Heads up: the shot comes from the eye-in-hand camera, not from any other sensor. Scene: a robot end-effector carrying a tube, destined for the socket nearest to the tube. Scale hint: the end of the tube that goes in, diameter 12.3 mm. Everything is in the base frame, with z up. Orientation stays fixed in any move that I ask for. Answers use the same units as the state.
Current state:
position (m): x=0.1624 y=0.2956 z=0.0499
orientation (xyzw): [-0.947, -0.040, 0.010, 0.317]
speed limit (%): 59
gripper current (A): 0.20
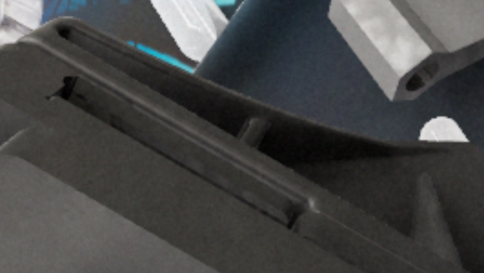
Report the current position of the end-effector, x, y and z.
x=0.1624 y=0.2956 z=0.0499
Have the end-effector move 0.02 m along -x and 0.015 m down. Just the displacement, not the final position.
x=-0.0200 y=0.0000 z=-0.0150
